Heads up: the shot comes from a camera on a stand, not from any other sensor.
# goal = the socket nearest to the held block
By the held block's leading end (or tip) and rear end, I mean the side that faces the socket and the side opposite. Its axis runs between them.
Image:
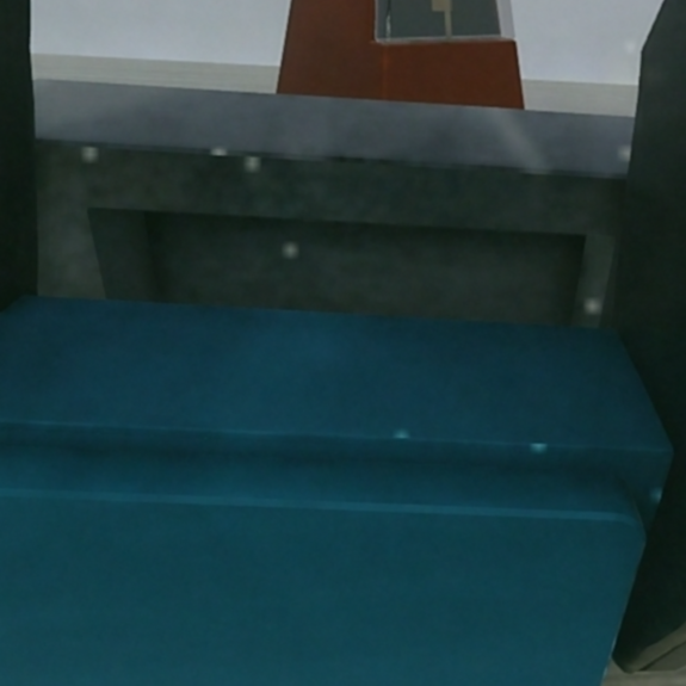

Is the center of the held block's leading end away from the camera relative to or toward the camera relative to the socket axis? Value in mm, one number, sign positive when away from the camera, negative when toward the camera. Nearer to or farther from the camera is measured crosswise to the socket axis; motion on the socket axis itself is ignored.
3.1
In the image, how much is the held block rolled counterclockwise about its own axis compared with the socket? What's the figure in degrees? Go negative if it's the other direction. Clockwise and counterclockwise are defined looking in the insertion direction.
-0.7
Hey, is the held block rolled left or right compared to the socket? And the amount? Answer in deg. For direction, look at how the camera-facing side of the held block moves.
right, 0.7°
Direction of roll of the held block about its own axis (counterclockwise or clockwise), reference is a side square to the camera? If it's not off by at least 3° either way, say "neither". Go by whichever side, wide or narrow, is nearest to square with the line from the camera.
counterclockwise
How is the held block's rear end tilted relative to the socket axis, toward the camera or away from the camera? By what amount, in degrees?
toward, 0.5°
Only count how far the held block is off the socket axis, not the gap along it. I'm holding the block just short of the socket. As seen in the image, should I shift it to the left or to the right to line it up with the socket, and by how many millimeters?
To the right, 1.4 mm
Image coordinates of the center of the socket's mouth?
(357, 336)
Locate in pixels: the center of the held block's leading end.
(323, 428)
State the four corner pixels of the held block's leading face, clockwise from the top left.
(7, 292), (618, 327), (571, 534), (69, 516)
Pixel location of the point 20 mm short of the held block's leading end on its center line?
(287, 577)
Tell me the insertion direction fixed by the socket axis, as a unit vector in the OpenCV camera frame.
[-0.02, -0.47, 0.88]
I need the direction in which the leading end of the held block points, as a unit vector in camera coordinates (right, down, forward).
[-0.02, -0.46, 0.89]
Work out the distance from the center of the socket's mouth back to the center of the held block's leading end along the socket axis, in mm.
15.9 mm
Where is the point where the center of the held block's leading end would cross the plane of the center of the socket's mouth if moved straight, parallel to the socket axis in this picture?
(343, 352)
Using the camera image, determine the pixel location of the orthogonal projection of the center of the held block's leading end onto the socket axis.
(340, 410)
